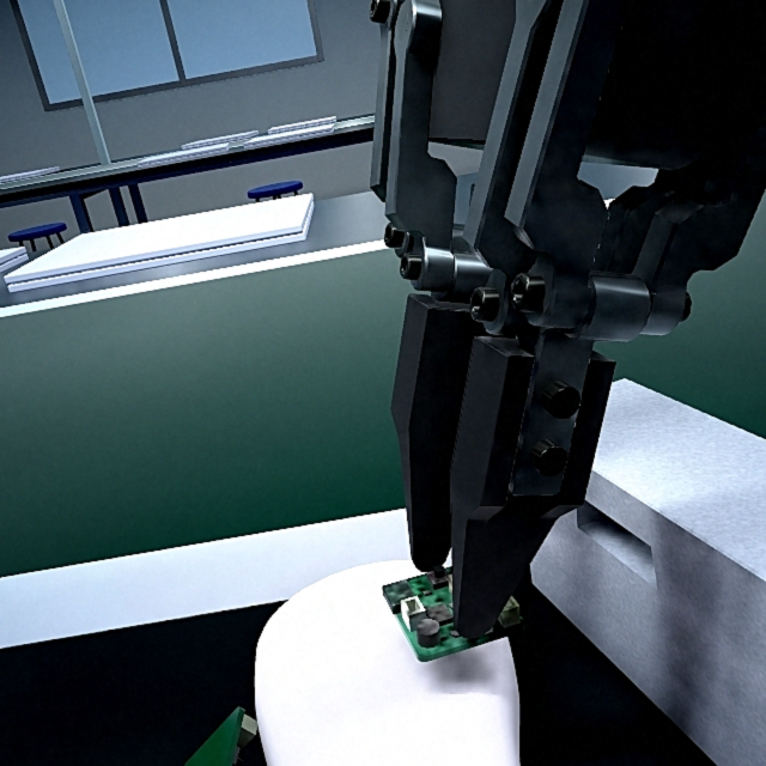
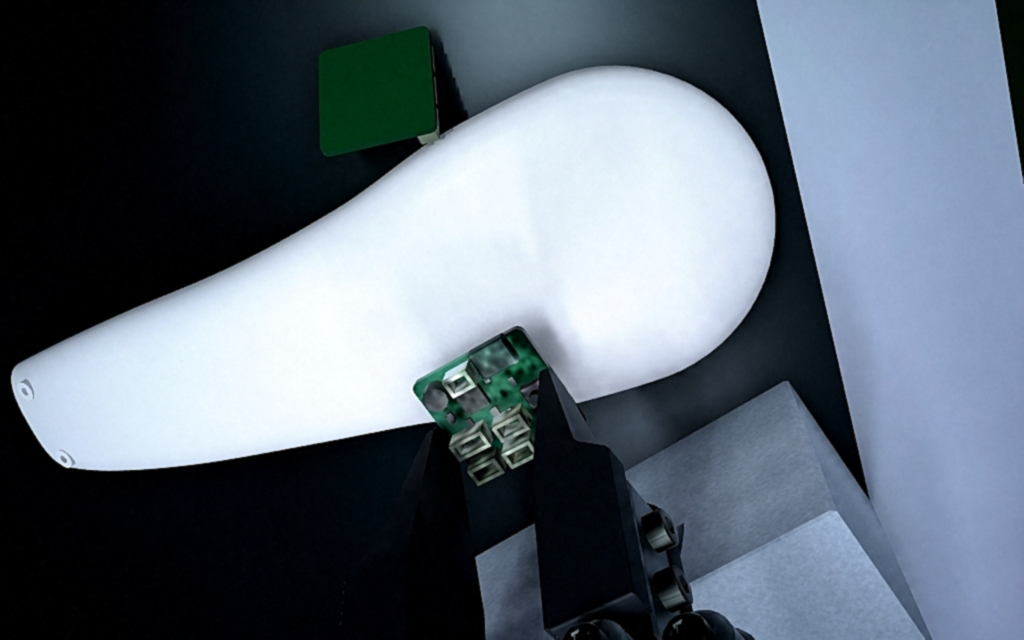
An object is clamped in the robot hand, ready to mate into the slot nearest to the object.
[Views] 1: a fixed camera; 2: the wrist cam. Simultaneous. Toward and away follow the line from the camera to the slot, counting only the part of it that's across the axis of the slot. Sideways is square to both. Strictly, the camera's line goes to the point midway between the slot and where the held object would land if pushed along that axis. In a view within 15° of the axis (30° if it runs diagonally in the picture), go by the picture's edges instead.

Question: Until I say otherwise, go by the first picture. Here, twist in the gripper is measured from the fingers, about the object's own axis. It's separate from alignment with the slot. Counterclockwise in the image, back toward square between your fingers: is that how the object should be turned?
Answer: Yes
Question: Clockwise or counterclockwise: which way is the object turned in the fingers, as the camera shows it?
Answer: clockwise
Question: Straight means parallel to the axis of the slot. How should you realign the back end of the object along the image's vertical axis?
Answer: Tilt it down
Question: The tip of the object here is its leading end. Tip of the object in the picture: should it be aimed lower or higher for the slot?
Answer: higher
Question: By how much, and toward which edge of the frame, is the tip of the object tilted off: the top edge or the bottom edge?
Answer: 5° toward the bottom edge
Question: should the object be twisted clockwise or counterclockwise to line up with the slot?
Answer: counterclockwise
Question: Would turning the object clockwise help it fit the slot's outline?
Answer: No.
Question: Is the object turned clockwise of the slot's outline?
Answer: Yes.
